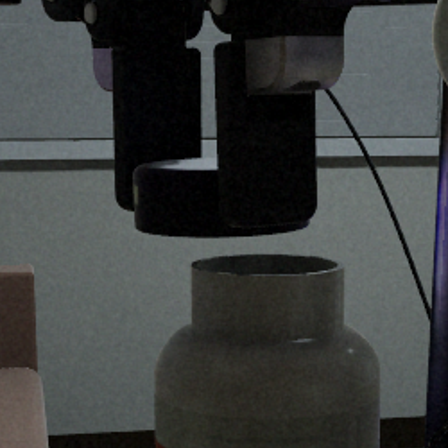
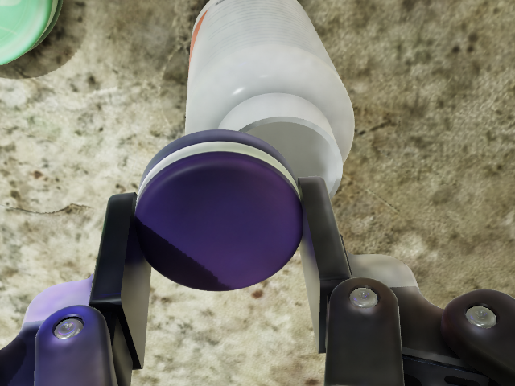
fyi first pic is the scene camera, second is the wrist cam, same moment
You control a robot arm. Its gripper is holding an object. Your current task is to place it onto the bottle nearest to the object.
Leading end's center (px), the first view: [222, 226]
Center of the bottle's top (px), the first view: [267, 264]
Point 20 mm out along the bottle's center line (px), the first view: [268, 173]
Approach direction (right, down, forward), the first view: [0.00, 0.98, 0.20]
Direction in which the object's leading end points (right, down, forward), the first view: [0.02, 0.98, 0.21]
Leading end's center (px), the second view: [219, 197]
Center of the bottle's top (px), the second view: [278, 174]
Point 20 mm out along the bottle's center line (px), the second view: [288, 219]
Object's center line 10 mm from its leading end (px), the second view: [219, 222]
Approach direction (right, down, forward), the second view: [-0.08, -0.56, 0.83]
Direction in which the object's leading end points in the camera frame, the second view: [-0.07, -0.58, 0.81]
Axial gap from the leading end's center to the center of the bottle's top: 7 mm
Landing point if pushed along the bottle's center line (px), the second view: [218, 183]
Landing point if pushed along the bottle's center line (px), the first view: [222, 256]
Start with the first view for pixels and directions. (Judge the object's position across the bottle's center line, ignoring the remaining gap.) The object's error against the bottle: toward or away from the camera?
Away
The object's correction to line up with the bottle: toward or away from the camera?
Toward
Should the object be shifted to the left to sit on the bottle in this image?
No
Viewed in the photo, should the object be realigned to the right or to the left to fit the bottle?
Right
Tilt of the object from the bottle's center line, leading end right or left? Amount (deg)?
Right, 1.1°
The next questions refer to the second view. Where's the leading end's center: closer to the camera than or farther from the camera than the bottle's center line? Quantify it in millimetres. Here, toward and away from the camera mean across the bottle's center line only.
0 mm
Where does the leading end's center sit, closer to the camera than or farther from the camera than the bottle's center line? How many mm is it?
0 mm
